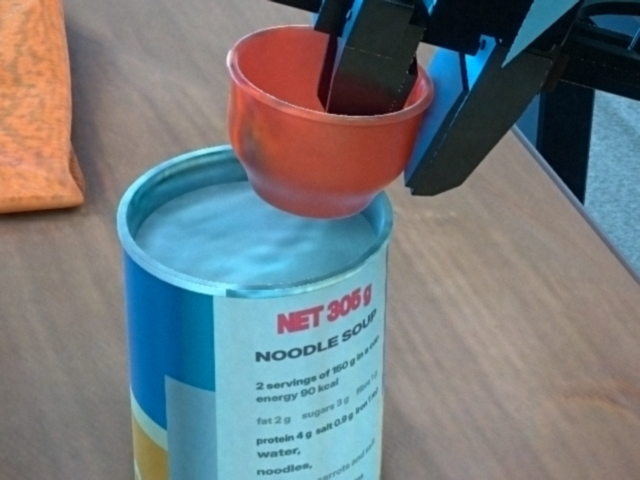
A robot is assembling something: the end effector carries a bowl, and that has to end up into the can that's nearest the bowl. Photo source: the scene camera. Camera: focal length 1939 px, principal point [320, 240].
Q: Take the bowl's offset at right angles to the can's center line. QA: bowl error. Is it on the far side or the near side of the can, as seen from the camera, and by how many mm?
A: Far side, 3.2 mm

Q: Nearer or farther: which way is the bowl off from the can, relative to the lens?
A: Farther

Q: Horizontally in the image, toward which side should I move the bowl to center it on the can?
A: The left.

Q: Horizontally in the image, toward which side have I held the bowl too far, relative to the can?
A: The right.

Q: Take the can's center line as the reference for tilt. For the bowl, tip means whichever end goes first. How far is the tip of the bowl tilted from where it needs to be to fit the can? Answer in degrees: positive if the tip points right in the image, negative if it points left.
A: -8.5°

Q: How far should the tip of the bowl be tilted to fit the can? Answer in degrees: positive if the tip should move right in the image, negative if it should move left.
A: +8.5°

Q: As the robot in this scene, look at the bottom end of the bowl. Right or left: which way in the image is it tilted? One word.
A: left

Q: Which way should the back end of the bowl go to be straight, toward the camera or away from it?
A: Toward the camera, by 2.0°.
